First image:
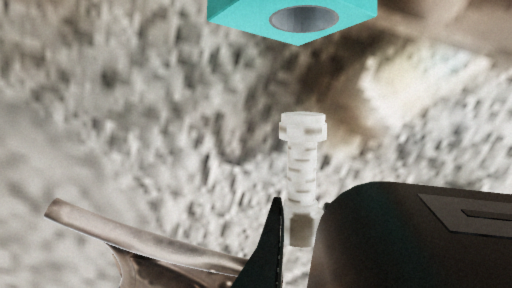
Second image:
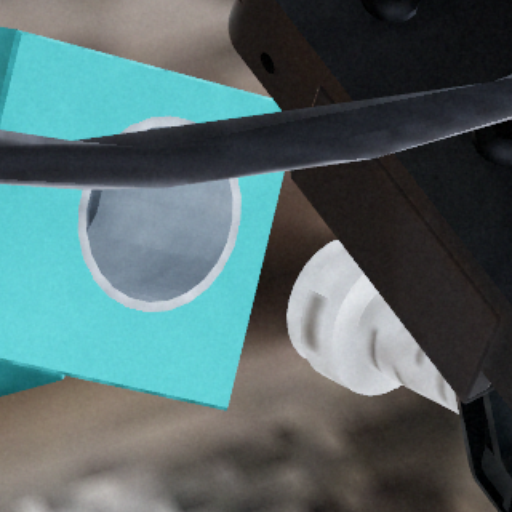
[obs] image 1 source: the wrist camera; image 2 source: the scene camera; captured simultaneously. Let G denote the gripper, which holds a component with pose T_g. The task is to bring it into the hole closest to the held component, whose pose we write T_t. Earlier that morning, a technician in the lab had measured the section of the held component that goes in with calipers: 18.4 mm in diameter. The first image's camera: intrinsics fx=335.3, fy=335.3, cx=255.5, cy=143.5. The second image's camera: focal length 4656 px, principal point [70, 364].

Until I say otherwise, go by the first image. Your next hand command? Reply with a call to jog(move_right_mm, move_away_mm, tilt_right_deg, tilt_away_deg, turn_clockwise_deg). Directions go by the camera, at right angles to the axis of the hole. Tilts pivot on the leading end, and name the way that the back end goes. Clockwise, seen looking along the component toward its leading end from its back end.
jog(-0.6, -7.9, 1, -13, 0)
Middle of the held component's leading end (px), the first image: [303, 112]
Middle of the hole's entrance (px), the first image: [303, 20]
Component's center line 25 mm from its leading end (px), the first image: [301, 174]
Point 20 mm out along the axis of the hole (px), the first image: [302, 74]
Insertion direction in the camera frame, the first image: [0.02, -1.00, 0.03]
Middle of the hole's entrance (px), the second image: [160, 214]
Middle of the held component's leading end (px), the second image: [336, 298]
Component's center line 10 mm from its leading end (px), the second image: [388, 325]
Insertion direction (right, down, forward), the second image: [-0.55, -0.15, 0.82]
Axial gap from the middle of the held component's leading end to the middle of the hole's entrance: 33.3 mm
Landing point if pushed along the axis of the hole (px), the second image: [185, 263]
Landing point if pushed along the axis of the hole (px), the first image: [304, 28]
